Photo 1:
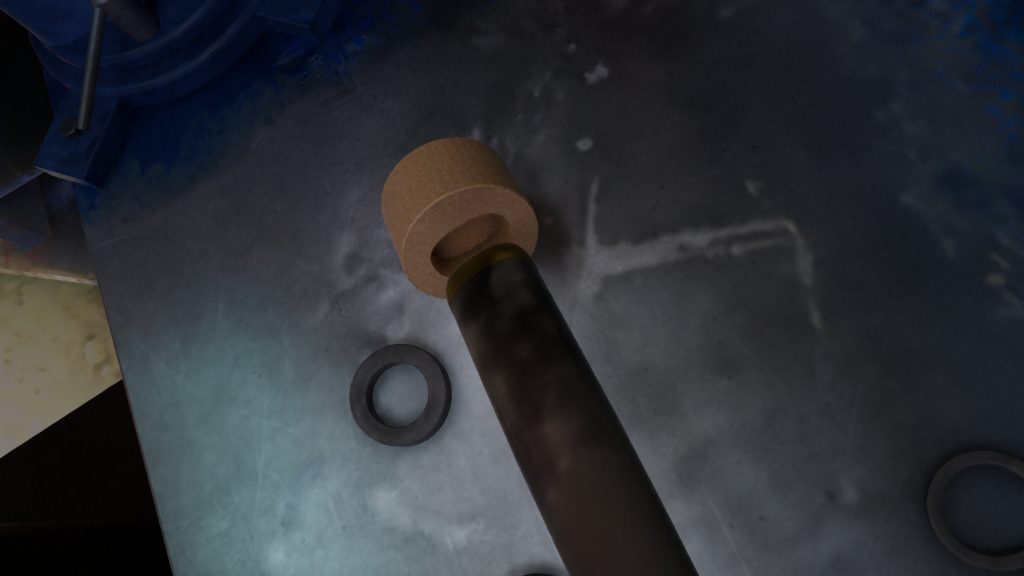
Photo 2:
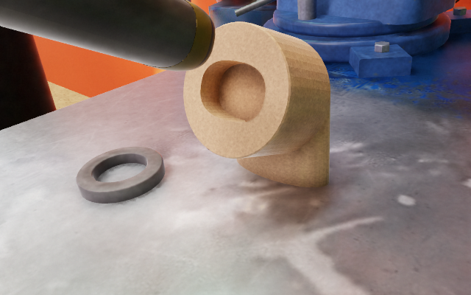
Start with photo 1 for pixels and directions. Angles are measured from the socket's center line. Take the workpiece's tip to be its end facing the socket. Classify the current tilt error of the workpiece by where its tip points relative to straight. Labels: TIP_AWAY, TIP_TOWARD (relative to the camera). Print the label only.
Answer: TIP_AWAY
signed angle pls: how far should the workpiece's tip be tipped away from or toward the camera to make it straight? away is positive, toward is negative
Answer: -5°
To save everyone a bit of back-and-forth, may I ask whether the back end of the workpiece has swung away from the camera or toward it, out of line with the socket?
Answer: Toward
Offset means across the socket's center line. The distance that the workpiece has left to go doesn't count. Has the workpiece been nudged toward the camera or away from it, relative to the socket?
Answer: Toward it
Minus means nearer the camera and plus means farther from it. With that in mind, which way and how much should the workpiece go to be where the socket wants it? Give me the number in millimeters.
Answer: +15 mm
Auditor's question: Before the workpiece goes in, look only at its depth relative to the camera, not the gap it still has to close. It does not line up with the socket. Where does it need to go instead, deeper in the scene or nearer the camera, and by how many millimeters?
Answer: Deeper in the scene, 15 mm
